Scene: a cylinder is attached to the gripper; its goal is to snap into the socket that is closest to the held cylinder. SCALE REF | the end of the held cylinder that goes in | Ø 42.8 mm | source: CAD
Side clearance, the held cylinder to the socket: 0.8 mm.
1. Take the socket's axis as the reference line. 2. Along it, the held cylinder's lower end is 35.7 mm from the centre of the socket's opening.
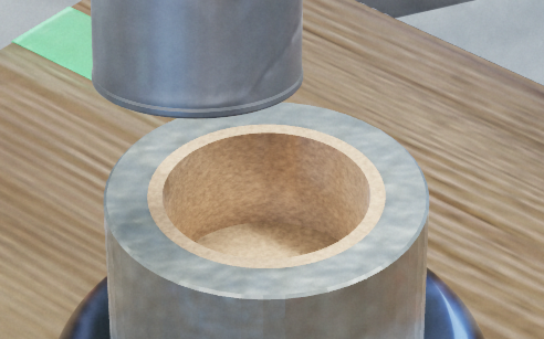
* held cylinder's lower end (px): (197, 78)
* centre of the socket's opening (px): (266, 193)
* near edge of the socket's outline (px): (268, 258)
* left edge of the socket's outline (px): (162, 195)
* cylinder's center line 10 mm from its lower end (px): (197, 32)
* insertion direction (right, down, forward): [-0.02, 0.79, 0.61]
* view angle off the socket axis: 53°
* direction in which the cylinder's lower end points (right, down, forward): [-0.01, 0.90, 0.43]
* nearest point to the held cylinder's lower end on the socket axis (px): (265, 55)
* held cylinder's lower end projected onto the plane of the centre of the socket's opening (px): (201, 218)
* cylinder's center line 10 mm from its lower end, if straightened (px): (196, 37)
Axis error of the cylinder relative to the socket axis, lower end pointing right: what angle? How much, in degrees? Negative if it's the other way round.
0
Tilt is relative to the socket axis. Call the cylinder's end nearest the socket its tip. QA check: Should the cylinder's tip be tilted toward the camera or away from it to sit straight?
The tip should be tilted 12° away from the camera.
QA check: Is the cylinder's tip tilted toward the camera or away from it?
The tip is tilted 12° toward the camera.
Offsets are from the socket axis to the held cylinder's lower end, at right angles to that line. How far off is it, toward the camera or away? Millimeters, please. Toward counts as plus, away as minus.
+8.2 mm
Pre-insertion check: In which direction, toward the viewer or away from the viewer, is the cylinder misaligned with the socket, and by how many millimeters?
Toward the viewer, 8.2 mm
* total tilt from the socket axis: 12°
